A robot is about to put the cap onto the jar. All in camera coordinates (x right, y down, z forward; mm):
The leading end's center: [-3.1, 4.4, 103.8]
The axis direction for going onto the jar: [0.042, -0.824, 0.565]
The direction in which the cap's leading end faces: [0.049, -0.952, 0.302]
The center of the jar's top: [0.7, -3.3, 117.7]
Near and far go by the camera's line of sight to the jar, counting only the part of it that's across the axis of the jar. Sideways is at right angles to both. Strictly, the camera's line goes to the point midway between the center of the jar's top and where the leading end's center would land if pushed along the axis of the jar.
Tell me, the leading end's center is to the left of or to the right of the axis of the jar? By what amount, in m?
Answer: Left, 0.0034 m
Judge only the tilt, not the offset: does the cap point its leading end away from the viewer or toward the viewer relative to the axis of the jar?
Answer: Toward
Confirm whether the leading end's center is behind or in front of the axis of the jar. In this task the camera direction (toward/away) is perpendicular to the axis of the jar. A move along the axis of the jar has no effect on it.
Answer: In front
